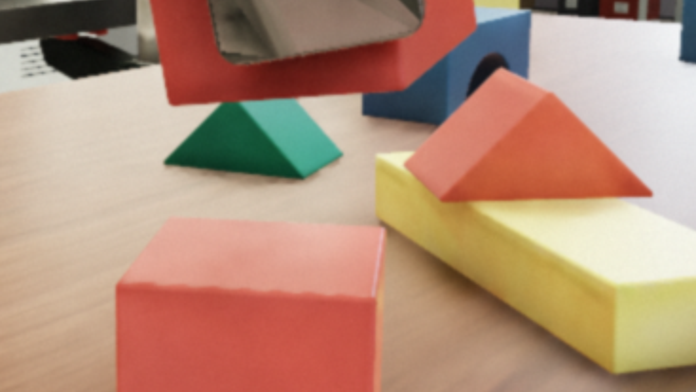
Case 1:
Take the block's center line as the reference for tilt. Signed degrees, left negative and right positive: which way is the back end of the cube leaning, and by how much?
-10°

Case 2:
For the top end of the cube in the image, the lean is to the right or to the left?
left

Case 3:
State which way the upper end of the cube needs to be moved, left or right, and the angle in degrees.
Right, 10 degrees

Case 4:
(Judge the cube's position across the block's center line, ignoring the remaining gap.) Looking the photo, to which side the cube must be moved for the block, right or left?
Left

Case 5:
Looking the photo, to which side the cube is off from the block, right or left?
Right

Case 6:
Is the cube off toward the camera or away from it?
away

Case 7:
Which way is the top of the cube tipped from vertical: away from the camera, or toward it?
toward

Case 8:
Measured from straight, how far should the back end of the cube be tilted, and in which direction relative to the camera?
2°, away from the camera
